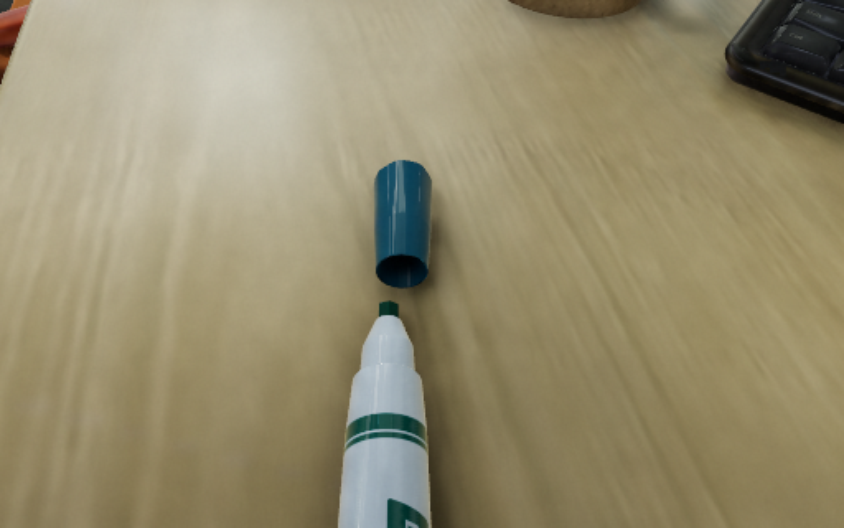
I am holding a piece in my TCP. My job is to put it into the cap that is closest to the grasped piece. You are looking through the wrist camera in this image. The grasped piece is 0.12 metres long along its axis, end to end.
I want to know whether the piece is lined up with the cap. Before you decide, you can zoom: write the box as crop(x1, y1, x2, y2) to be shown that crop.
crop(260, 210, 470, 420)
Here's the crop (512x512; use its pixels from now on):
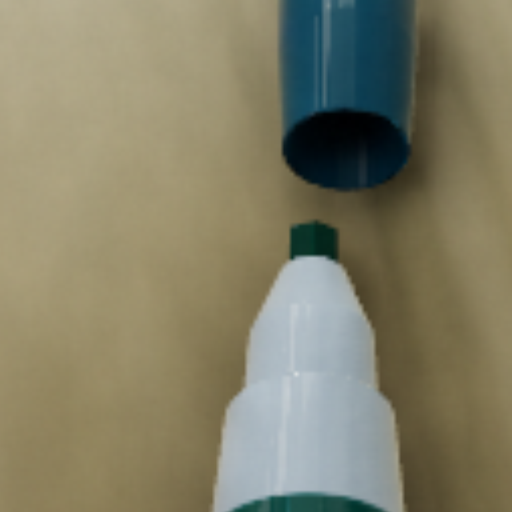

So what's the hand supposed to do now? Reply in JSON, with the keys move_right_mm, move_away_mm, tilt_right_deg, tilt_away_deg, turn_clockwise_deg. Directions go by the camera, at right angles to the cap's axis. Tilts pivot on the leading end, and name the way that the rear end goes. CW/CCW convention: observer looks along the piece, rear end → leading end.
{"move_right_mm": 3.8, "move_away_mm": 0.3, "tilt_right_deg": 0, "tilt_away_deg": 2, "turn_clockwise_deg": 0}

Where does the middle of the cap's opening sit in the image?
(346, 150)

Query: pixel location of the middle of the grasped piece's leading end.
(309, 223)

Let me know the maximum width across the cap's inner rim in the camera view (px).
120

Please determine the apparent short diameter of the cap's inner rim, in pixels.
79

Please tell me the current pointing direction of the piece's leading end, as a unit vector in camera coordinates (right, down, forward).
[-0.02, -0.72, 0.69]

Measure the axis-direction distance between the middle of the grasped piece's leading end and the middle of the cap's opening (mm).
10.3

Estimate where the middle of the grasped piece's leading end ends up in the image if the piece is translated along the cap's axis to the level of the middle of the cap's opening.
(311, 148)

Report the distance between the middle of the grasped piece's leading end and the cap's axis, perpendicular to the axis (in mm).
3.8
